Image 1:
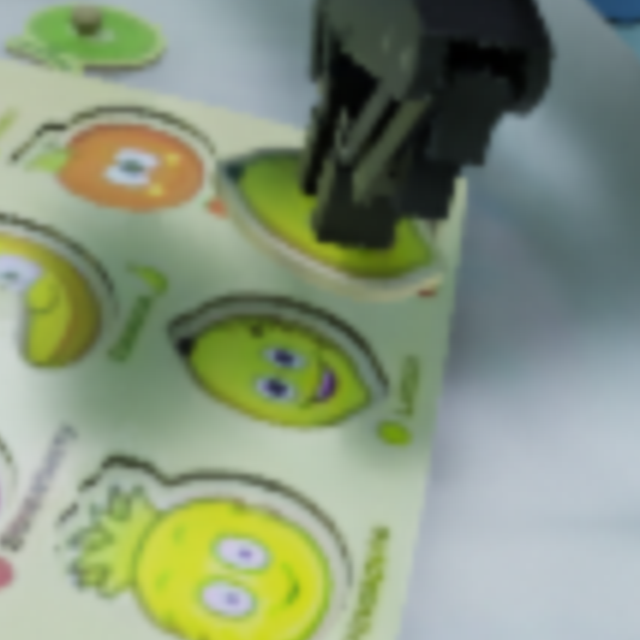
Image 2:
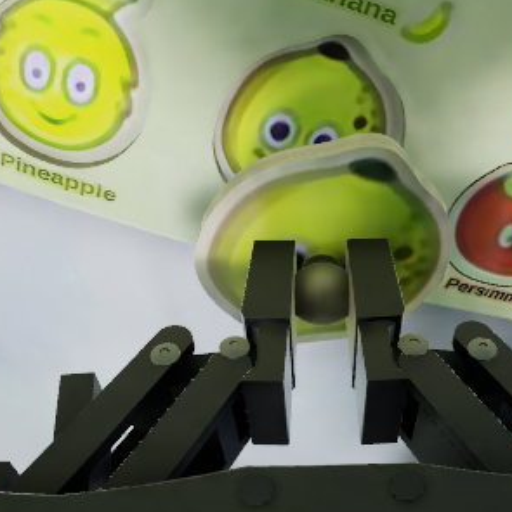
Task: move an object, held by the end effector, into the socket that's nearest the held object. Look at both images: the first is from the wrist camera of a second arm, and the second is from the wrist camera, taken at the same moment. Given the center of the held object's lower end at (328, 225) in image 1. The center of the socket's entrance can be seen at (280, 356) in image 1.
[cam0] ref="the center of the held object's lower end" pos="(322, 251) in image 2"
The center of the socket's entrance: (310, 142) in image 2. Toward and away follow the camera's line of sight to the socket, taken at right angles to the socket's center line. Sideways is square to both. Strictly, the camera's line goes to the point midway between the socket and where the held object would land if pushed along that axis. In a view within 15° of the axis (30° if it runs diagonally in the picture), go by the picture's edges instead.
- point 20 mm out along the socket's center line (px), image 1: (296, 296)
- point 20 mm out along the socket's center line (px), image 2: (315, 180)
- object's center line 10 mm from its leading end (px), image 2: (323, 291)
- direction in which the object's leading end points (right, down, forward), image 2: [-0.01, -0.58, 0.81]
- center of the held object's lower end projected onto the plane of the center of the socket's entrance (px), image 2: (310, 153)
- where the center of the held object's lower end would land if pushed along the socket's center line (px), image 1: (292, 356)
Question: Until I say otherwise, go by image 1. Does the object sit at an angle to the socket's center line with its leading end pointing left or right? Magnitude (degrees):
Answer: 9.8° left
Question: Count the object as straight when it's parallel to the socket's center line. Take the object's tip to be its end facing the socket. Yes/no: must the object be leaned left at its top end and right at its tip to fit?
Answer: yes
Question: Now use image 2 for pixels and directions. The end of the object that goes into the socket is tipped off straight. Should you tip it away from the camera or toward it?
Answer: away
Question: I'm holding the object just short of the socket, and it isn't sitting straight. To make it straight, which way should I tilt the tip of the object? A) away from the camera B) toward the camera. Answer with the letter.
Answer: A
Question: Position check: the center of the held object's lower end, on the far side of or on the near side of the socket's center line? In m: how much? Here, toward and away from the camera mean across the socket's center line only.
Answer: 0.0032 m to the far side
